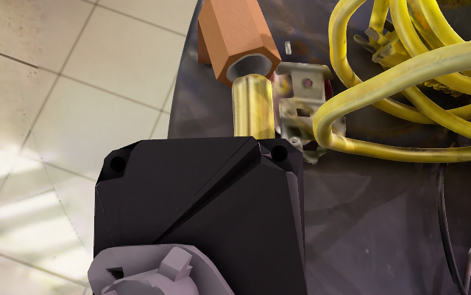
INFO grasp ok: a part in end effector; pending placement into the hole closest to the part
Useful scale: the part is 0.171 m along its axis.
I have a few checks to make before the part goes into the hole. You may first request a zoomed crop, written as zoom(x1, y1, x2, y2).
zoom(180, 20, 300, 140)
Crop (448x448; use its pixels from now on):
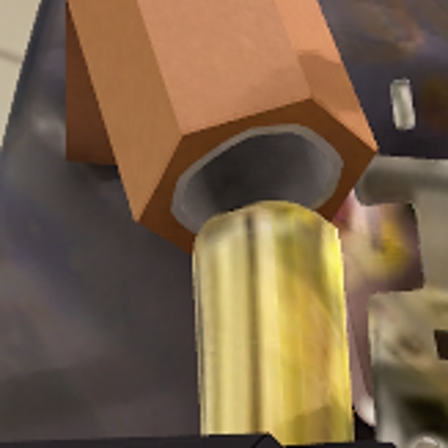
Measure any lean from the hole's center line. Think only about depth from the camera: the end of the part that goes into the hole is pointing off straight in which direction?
Toward the camera
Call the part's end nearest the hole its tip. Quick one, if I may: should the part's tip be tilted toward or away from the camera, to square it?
Away
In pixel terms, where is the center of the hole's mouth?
(257, 187)
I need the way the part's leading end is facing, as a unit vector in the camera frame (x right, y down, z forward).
[-0.05, -0.98, 0.18]
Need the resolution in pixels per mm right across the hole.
8.0
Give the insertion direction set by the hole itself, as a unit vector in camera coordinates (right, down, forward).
[-0.26, -0.85, 0.47]
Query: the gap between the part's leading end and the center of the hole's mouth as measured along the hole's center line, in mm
3.9 mm
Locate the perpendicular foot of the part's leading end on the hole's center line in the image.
(265, 211)
